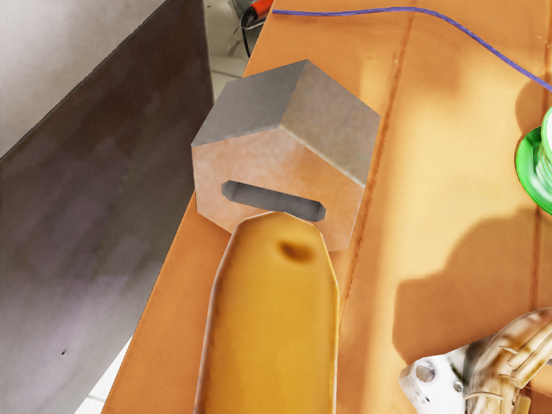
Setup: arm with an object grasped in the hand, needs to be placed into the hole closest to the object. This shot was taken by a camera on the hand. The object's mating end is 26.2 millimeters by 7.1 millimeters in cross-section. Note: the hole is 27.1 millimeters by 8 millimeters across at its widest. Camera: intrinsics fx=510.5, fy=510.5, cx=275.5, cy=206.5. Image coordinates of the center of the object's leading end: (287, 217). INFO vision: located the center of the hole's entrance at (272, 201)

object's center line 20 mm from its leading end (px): (278, 289)
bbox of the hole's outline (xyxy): [221, 181, 326, 221]
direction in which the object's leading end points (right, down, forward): [0.11, -0.74, 0.66]
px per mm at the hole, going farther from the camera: 2.6
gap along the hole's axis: 6.6 mm
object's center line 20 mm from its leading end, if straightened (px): (263, 286)
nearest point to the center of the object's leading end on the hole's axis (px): (265, 220)
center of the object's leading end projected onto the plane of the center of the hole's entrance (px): (294, 197)

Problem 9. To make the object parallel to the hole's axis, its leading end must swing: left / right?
right

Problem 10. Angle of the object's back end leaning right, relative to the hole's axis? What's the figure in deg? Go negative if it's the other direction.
+9

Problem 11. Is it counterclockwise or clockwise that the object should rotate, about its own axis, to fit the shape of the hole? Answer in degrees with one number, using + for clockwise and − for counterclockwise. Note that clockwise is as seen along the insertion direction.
-10

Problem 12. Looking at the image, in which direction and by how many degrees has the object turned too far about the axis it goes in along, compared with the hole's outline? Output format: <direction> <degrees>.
clockwise 10

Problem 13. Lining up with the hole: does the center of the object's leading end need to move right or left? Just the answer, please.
left

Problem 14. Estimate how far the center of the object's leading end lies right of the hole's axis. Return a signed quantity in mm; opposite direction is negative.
+4.7

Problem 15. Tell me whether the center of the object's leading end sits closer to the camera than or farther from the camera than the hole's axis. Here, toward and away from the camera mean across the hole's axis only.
closer
